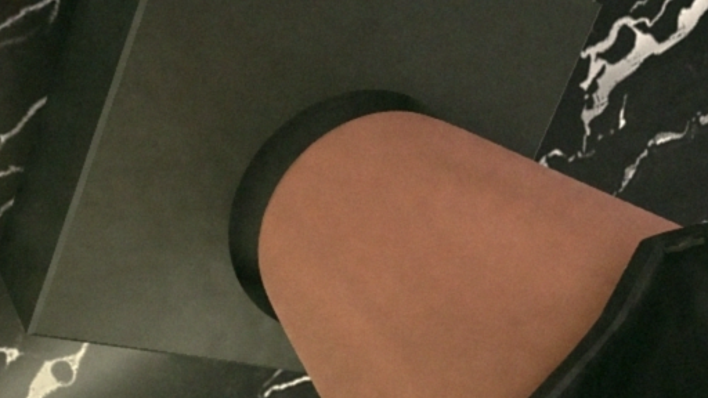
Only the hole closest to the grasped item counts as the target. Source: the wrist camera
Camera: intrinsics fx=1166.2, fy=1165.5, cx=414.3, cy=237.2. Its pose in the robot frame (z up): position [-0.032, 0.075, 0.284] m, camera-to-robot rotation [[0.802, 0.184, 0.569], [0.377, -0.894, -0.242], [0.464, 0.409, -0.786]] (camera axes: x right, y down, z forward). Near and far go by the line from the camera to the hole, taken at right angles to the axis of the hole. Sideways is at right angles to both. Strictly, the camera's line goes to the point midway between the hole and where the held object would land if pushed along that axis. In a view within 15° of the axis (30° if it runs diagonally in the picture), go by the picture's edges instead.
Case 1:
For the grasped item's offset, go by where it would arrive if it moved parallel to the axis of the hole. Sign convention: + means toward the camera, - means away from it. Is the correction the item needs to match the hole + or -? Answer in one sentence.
The correction is -.
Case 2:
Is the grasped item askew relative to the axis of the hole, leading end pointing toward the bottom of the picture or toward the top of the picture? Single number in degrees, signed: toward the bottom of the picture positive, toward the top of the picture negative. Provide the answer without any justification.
0
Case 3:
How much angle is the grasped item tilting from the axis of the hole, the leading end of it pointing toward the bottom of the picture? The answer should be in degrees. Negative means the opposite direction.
0
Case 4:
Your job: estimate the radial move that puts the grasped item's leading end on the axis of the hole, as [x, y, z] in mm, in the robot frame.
[5.8, -3.9, 0.0]
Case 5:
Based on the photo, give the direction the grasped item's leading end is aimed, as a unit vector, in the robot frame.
[0.00, 0.01, -1.00]
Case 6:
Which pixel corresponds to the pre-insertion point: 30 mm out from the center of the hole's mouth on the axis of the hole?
(408, 266)
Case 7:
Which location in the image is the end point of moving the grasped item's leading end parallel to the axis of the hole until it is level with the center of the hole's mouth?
(341, 197)
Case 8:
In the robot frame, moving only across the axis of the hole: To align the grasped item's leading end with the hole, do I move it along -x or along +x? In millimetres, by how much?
+x, 5.8 mm
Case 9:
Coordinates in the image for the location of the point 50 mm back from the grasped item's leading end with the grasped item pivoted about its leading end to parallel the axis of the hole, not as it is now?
(484, 329)
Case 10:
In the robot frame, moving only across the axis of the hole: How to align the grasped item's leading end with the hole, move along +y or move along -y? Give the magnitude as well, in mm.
-y, 3.9 mm
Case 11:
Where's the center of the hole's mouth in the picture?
(354, 216)
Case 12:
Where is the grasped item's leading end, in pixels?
(376, 230)
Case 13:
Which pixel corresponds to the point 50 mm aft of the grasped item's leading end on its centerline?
(483, 330)
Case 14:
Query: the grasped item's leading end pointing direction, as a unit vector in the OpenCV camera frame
[-0.46, -0.42, 0.78]
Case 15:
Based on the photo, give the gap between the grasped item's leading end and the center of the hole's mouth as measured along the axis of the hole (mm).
20.2 mm
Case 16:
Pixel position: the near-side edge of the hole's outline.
(269, 137)
